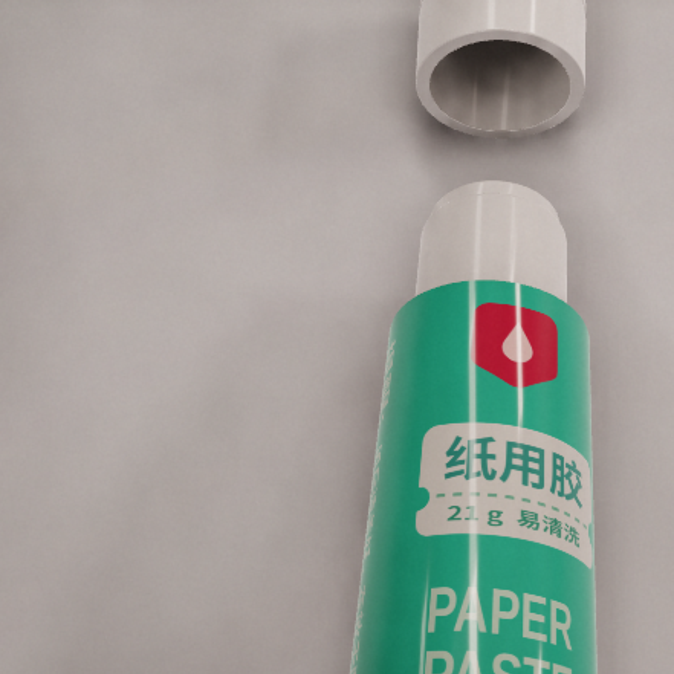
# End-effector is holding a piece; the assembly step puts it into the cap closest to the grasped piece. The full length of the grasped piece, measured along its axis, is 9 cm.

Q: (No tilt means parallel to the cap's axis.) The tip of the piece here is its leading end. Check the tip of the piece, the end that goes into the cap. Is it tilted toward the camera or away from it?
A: Away from it

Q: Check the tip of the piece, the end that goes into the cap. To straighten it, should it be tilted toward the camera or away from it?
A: Toward the camera

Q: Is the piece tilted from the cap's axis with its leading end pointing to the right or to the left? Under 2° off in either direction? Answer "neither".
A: neither

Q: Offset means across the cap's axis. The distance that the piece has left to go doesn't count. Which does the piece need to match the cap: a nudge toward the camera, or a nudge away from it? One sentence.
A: It needs a nudge away from the camera.

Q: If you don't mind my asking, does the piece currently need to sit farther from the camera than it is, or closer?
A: farther

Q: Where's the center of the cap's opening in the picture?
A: (499, 88)

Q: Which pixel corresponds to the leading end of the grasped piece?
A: (494, 226)

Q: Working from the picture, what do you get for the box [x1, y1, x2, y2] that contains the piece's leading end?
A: [429, 179, 559, 267]

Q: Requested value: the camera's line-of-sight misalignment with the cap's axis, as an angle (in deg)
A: 51.8°

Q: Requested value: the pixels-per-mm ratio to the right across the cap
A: 6.7

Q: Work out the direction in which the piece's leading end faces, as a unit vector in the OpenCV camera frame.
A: [0.05, -0.83, 0.55]

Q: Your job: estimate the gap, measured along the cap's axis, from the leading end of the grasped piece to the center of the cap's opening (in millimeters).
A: 25 mm

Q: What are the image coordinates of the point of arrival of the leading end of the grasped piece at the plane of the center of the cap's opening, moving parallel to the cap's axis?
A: (499, 74)
